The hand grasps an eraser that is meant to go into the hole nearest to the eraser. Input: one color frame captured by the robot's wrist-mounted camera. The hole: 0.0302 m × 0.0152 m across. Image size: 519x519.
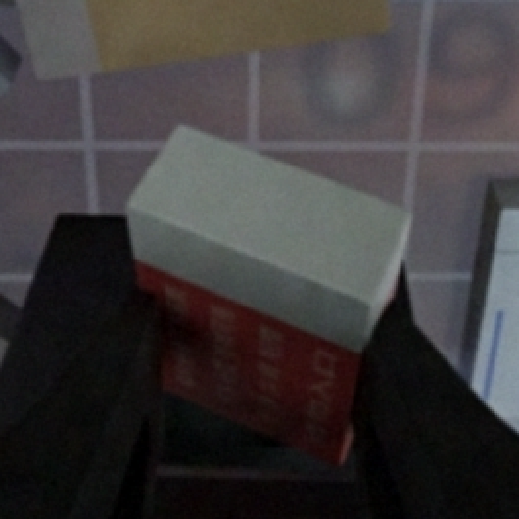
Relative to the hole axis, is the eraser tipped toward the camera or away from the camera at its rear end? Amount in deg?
Toward, 23 degrees

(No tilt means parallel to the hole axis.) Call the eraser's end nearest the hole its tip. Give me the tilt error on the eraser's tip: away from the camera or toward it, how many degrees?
Away from the camera, 23°

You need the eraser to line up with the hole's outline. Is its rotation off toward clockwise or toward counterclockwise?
It's off toward clockwise.

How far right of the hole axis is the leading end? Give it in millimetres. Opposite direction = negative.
0

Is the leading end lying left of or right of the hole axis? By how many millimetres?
0 mm

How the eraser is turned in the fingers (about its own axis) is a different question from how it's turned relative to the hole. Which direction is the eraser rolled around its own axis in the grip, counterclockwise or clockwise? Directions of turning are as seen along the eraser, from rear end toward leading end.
Clockwise
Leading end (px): (263, 388)
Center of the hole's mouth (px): (264, 425)
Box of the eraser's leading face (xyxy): [154, 313, 372, 470]
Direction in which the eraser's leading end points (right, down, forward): [-0.02, 0.64, 0.77]
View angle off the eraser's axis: 24 degrees
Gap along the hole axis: 7 mm
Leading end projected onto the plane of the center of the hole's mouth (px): (262, 426)
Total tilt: 23 degrees
